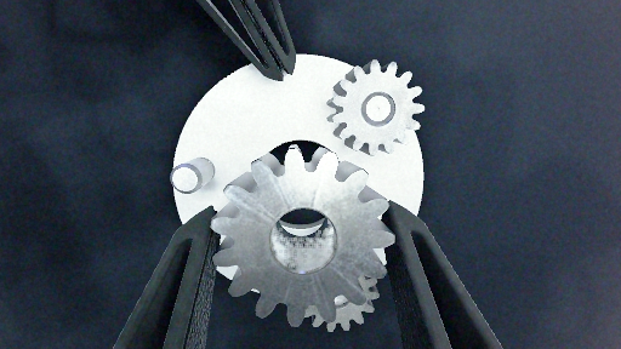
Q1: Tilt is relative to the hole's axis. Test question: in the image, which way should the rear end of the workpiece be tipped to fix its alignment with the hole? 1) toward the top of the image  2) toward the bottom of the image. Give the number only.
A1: 2

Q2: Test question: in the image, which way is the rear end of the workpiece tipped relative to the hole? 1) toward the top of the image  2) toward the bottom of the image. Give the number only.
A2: 1

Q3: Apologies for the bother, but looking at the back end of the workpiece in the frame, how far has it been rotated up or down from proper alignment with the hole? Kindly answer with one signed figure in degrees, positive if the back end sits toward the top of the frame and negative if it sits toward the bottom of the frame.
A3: +4°

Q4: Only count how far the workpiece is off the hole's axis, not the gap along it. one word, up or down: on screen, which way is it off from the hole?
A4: up
